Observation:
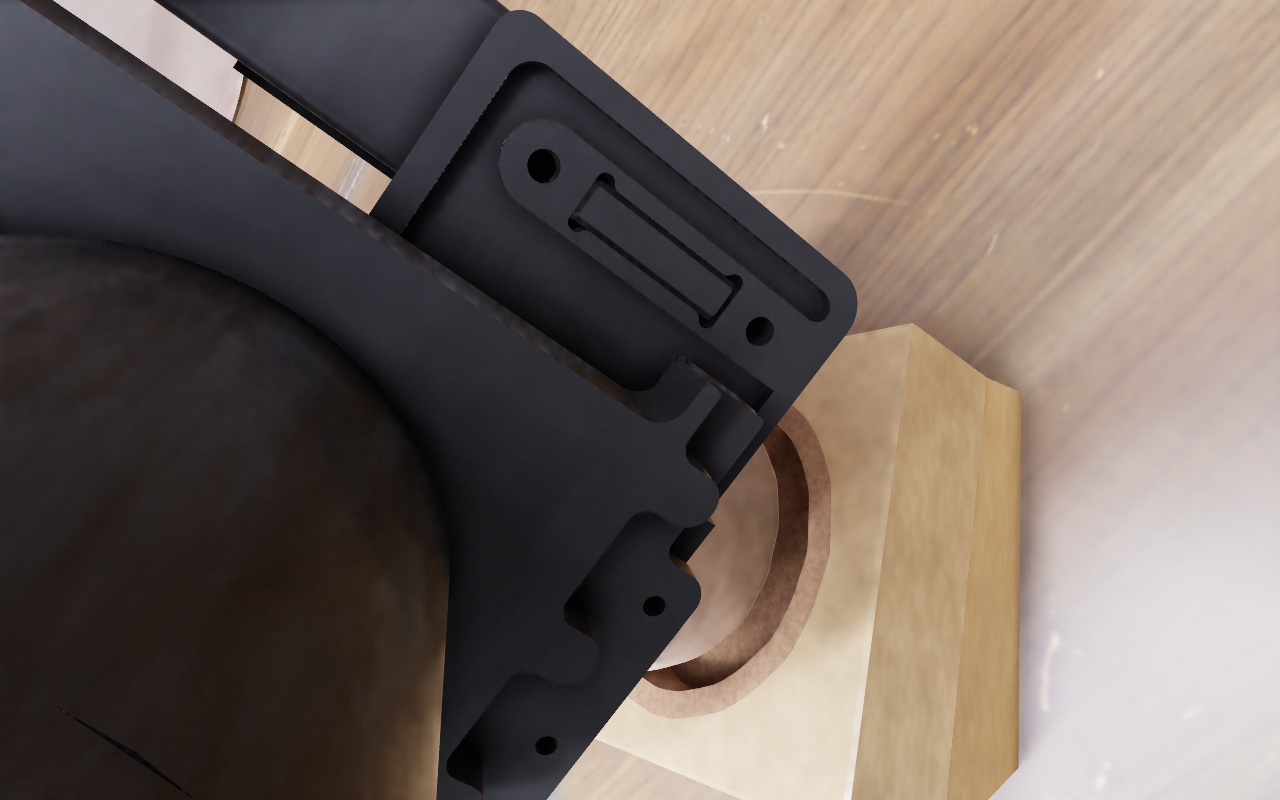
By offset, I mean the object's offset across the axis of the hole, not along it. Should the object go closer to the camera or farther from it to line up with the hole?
Closer
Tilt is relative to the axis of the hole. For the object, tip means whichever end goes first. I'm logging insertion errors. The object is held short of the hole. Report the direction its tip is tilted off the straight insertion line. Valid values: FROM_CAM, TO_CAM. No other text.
FROM_CAM
